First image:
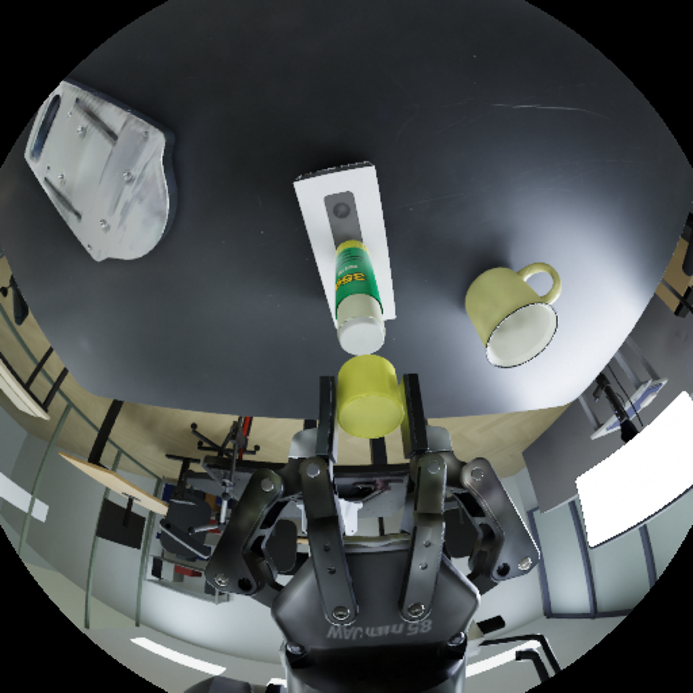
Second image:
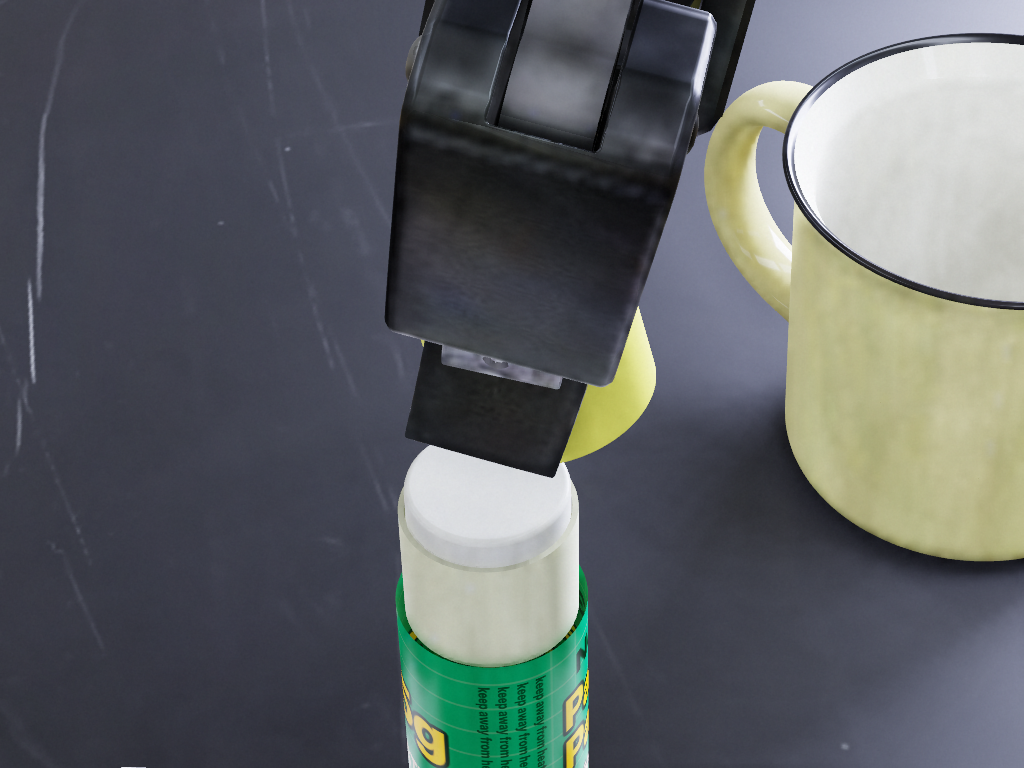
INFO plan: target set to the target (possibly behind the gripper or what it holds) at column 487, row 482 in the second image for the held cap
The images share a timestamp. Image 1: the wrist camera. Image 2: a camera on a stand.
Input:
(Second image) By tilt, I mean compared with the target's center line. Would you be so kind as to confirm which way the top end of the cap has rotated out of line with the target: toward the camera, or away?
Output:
Away

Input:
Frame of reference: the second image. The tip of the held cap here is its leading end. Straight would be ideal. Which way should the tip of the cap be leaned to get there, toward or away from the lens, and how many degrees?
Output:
Away from the lens, 2°

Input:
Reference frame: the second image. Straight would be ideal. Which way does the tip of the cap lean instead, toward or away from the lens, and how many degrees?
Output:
Toward the lens, 2°

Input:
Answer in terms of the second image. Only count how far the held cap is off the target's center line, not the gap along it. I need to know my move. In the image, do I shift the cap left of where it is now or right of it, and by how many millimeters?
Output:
Left of it, 9.8 mm

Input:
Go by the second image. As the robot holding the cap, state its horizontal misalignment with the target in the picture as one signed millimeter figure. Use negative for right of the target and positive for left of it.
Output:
-9.8 mm

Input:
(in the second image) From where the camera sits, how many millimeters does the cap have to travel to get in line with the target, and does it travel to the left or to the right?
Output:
9.8 mm, to the left

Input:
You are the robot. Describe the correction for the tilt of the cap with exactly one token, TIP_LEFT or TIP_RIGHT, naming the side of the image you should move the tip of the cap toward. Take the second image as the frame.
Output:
TIP_LEFT

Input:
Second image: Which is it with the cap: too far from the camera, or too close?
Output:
Too close to the camera, 1.1 mm.

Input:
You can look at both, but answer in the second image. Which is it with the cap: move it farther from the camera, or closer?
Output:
Move it farther from the camera, 1.1 mm.
